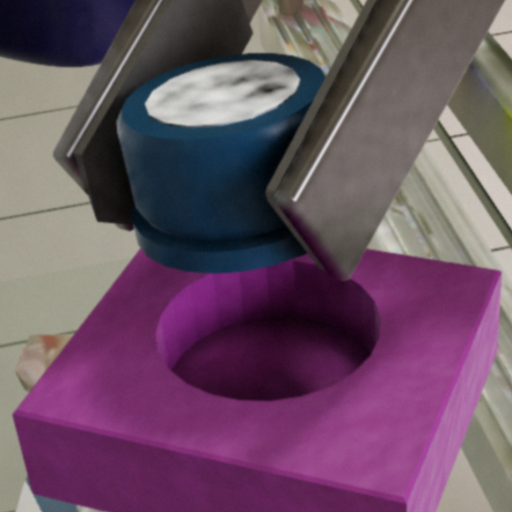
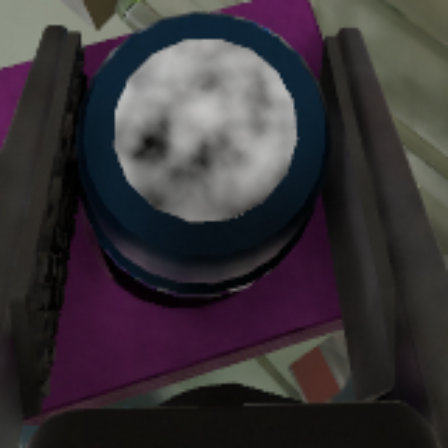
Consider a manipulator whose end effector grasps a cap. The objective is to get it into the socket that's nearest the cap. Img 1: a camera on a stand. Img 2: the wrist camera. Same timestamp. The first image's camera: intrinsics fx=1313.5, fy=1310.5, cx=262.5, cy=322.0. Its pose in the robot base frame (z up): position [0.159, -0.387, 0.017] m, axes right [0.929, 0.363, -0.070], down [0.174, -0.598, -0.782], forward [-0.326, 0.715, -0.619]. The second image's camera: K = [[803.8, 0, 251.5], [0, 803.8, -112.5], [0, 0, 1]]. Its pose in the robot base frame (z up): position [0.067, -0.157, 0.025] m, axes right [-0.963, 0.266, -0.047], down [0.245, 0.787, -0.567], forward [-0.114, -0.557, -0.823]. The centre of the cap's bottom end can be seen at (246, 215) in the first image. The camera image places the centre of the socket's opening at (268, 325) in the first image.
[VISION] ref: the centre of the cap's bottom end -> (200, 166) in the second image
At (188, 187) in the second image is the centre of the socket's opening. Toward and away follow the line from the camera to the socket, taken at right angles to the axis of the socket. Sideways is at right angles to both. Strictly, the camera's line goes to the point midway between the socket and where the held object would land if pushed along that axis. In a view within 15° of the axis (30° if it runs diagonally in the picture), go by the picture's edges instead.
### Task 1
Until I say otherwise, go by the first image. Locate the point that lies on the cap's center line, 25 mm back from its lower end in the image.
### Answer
(222, 92)
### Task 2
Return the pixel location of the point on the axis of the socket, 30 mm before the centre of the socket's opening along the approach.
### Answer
(256, 197)
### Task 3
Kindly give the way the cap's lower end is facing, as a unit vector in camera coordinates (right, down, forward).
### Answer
[0.16, 0.83, 0.53]
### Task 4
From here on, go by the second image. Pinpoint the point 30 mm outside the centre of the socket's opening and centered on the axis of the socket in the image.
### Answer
(168, 142)
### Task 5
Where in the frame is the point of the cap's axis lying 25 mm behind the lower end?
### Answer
(206, 124)
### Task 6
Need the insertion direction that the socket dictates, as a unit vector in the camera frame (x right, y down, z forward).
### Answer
[0.05, 0.57, 0.82]
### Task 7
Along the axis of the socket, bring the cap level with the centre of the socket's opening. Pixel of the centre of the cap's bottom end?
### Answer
(212, 198)
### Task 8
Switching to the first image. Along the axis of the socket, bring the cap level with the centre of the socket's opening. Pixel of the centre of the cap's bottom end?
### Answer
(255, 311)
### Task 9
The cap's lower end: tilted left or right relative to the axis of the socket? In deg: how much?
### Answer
Right, 5.0 degrees
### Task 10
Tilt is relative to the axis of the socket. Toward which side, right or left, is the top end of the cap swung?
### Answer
left
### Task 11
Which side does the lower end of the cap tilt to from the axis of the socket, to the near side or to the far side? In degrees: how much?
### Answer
Near side, 6.1 degrees
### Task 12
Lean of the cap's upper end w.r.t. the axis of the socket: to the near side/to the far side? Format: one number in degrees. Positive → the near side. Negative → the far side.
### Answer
-6.1
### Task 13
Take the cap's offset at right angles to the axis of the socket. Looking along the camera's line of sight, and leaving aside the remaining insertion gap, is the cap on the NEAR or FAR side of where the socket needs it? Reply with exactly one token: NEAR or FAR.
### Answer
FAR
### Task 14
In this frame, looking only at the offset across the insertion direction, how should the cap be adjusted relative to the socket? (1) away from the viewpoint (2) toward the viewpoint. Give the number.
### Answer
2
